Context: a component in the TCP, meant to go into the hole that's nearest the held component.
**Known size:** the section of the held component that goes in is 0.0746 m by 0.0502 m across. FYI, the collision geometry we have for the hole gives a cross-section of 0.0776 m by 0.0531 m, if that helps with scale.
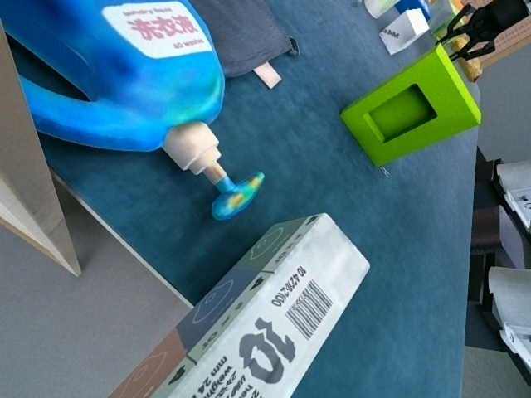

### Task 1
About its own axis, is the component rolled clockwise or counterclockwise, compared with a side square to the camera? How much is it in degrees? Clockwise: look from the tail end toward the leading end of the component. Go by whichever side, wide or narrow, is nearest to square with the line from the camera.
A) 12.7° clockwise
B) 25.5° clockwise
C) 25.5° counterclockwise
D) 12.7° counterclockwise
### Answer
B
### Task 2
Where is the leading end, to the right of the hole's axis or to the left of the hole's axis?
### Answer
Left
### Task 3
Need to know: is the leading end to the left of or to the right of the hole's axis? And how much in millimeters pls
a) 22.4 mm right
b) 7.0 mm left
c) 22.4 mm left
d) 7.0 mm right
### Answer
b
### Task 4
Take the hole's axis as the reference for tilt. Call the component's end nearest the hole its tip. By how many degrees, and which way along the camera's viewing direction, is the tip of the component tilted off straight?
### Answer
6.9° toward the camera
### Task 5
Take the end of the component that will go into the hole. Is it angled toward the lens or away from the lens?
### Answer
Toward the lens
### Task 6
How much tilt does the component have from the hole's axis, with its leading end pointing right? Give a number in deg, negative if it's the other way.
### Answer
6.9
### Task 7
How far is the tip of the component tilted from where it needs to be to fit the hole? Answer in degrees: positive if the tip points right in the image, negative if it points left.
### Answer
+6.9°
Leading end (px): (317, 241)
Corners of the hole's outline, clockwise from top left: (362, 115), (416, 81), (438, 117), (382, 144)
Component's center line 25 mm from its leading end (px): (298, 264)
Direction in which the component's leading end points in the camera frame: [0.64, -0.61, 0.46]
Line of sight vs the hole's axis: 24.2°
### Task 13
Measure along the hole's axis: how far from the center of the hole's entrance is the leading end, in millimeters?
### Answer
Unclear from this far: roughly 240 to 281 mm. A closer look would settle it.
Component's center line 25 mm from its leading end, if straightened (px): (302, 265)
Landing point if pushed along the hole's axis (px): (392, 113)
